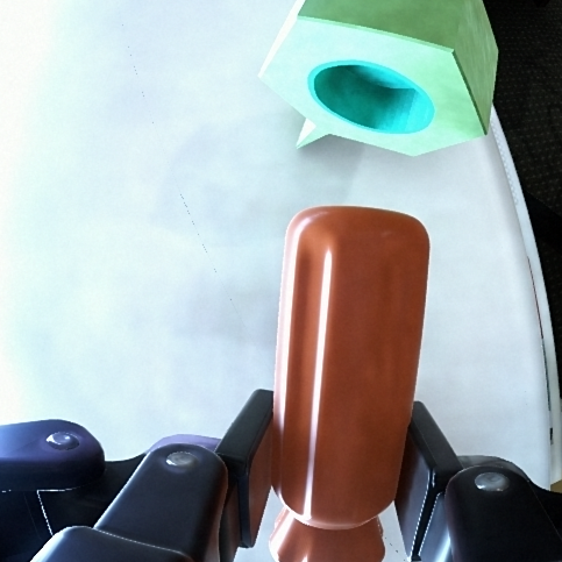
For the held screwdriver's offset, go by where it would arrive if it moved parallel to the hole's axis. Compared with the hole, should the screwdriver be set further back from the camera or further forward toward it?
Further back

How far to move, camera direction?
9.3 mm away from the camera.

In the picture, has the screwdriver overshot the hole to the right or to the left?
It has overshot to the right.

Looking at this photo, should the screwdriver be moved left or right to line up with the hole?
It should be moved left.

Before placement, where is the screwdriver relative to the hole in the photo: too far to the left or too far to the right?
It's too far to the right.

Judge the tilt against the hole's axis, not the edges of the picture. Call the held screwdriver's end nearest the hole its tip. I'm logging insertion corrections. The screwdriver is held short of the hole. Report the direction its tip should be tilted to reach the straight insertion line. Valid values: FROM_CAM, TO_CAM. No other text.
FROM_CAM

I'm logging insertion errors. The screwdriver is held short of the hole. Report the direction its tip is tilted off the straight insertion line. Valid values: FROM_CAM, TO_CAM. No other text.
TO_CAM

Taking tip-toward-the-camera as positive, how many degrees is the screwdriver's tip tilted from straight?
3 degrees

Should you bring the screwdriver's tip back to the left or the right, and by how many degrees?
The right, 12°

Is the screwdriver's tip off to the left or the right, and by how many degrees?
The left, 12°

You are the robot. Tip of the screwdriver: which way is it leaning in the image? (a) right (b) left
b
